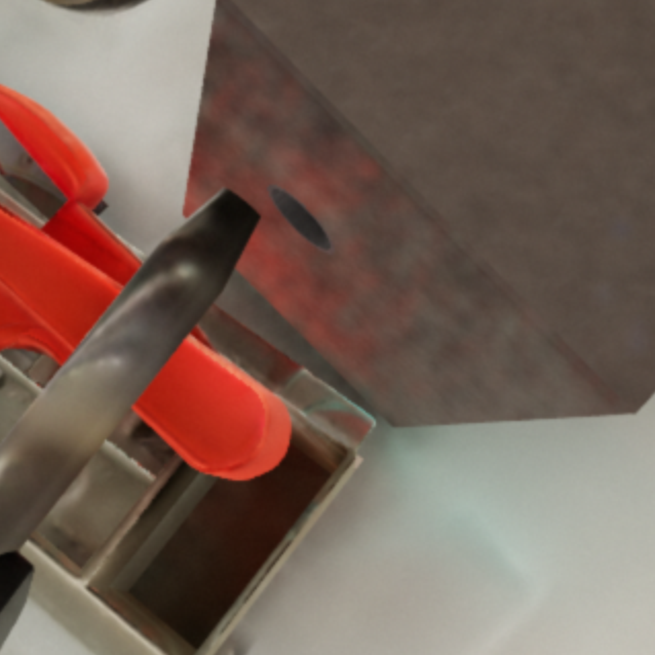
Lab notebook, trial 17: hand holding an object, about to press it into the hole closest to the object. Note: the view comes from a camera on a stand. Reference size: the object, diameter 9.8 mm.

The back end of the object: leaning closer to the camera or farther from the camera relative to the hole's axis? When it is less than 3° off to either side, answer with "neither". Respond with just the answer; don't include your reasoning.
farther

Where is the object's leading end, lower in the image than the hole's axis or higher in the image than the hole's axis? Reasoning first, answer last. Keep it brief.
Leading end at (242, 202), hole at (300, 219)
Gap along the axis ≈ 5.9 mm
Pushed straight in, it lands at (274, 171)
Its miss has a component of 52.8 px up in the image
Scale that way ≈ 7.7 px/mm
Offset = 52.8 / 7.7 = 6.9 mm
Answer: higher

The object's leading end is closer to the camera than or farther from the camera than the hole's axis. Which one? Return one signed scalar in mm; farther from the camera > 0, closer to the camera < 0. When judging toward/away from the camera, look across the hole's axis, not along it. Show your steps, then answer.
Leading end at (242, 202), hole at (300, 219)
Gap along the axis ≈ 5.9 mm
Pushed straight in, it lands at (274, 171)
Its miss has a component of 14.3 px closer to the camera
Scale that way ≈ 1.98 px/mm
Offset = 14.3 / 1.98 = 7.2 mm
Answer: -7.2

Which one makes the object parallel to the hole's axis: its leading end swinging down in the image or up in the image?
down
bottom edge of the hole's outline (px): (329, 249)
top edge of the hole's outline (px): (272, 189)
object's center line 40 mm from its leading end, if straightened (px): (7, 428)
